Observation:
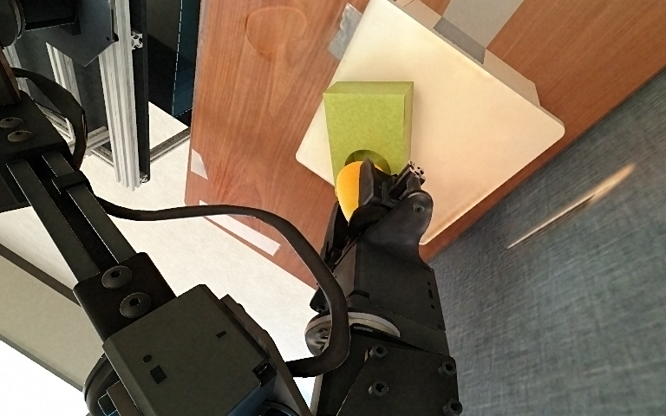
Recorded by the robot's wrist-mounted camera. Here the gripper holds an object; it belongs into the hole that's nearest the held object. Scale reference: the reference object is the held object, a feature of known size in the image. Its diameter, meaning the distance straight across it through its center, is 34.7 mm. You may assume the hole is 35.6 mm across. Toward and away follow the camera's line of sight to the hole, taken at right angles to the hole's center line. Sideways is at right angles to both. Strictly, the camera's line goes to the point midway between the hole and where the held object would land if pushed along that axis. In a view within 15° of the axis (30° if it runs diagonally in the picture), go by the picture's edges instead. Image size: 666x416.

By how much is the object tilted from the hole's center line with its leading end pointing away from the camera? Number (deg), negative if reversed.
8
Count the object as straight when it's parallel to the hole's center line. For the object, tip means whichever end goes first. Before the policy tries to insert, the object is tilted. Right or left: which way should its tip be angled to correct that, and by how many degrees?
Right, 16 degrees
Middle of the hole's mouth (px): [367, 171]
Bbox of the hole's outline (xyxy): [344, 149, 391, 191]
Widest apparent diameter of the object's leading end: 50 px
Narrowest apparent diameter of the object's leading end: 41 px
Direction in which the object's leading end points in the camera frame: [0.08, -0.62, 0.78]
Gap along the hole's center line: 15.2 mm
